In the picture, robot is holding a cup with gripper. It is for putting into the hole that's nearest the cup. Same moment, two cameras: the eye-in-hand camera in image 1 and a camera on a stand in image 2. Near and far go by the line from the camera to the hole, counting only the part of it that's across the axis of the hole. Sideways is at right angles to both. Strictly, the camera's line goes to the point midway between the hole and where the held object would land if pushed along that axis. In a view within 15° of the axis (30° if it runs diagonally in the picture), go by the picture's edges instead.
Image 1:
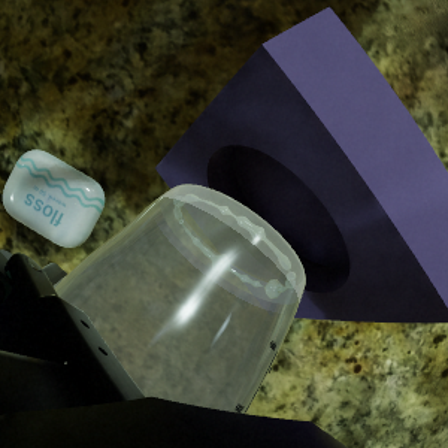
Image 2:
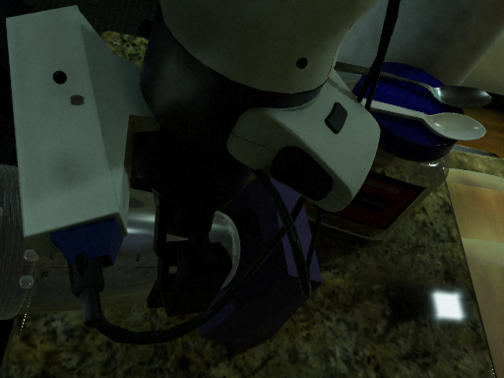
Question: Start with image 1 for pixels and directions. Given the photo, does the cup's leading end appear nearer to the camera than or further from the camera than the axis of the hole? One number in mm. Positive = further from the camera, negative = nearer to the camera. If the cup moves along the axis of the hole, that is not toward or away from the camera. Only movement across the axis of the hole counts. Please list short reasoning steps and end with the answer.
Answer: Image 1: leading end at (238, 238), hole at (271, 224)
Image 2: leading end at (218, 251), hole at (235, 249)
Let g be the gap along the axis, d the offset away from image 1's camera, and s the offset downward in image 1
s ≈ -5.1 mm
In image 1 it looks 13.8 mm out along the axis: 0.89 g + 0.46 d + 0.01 s = 13.8
In image 2 it looks 5.1 mm across the axis (down is positive): 0.73 d + 0.68 s = 5.1
Solving: g = 9.5 mm, d = 11.7 mm
Answer: 11.7
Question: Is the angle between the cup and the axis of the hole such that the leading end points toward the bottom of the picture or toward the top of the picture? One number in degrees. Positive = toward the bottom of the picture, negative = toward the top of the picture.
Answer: -10
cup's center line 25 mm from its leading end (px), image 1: (201, 285)
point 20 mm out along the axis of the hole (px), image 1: (236, 257)
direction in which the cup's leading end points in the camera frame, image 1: [0.58, -0.67, 0.47]
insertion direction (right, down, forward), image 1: [0.70, -0.54, 0.46]
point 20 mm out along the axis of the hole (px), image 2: (216, 244)
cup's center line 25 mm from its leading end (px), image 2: (194, 249)
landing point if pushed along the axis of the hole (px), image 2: (227, 253)
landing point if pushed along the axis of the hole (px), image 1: (254, 224)
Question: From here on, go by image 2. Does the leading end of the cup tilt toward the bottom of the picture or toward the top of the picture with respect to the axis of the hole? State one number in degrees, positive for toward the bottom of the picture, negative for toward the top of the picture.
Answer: -8
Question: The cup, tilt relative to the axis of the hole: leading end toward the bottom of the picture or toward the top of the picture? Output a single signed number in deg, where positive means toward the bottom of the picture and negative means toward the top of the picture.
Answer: -8
